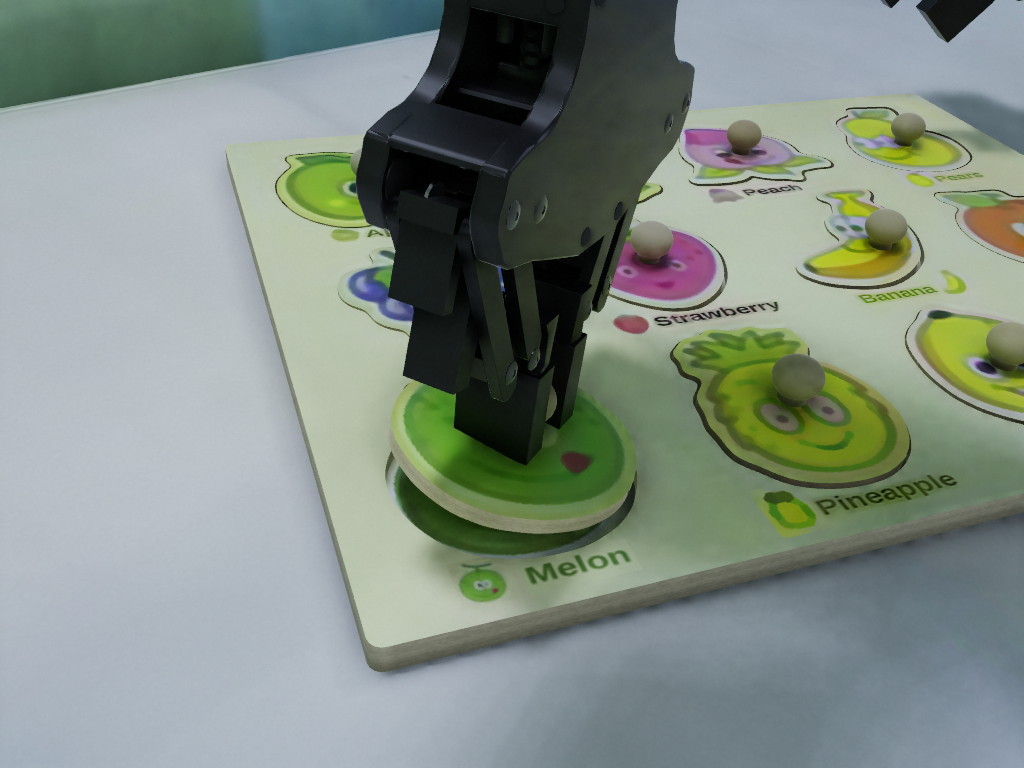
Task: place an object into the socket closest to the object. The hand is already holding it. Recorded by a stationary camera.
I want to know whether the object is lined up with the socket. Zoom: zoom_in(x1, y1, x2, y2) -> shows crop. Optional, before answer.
zoom_in(240, 240, 720, 720)
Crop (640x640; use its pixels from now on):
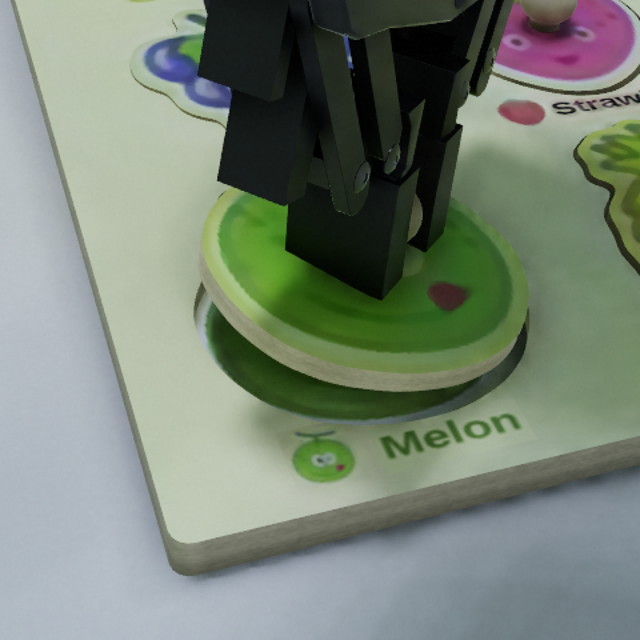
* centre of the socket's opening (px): [349, 282]
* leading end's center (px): [348, 250]
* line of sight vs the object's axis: 52°
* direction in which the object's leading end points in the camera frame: [-0.25, 0.78, 0.58]
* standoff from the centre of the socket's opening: 6.6 mm
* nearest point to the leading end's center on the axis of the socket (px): [352, 252]
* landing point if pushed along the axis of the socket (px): [345, 280]
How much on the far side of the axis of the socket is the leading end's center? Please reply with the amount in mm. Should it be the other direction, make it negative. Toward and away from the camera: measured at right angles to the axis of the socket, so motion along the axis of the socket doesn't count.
0.4
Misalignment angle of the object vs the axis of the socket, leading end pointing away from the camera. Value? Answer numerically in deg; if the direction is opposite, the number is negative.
-1
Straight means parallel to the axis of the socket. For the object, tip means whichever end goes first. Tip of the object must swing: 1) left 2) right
2
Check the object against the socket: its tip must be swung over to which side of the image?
Right
